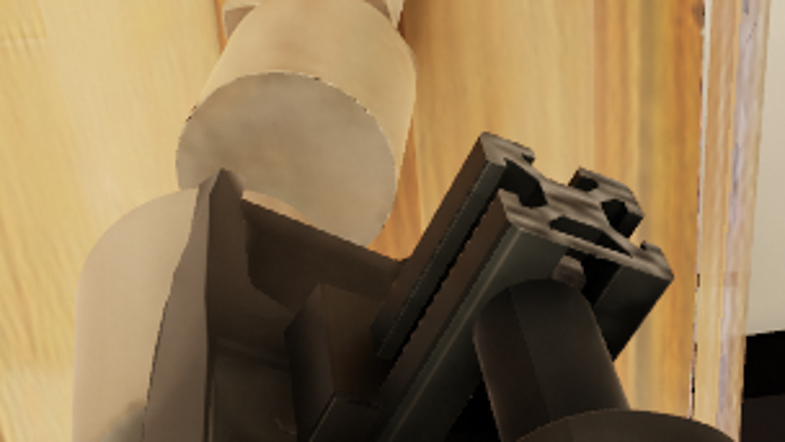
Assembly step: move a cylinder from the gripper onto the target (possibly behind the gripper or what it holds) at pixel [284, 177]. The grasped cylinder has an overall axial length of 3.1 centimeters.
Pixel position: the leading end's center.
[210, 295]
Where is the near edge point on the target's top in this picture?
[322, 78]
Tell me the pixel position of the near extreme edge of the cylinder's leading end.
[250, 185]
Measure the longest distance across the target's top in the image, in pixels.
225 px
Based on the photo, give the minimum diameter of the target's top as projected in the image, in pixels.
199 px
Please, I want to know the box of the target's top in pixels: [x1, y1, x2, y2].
[175, 71, 396, 274]
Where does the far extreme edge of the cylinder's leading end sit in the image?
[175, 393]
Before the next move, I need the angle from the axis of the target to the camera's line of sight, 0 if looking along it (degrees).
28°
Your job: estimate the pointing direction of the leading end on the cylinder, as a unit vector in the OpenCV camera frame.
[-0.11, -0.63, 0.77]
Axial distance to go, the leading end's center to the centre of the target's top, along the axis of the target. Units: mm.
30.4 mm
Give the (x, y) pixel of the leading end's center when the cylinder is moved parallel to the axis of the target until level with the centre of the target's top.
[260, 169]
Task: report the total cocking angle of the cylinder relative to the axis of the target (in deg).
16°
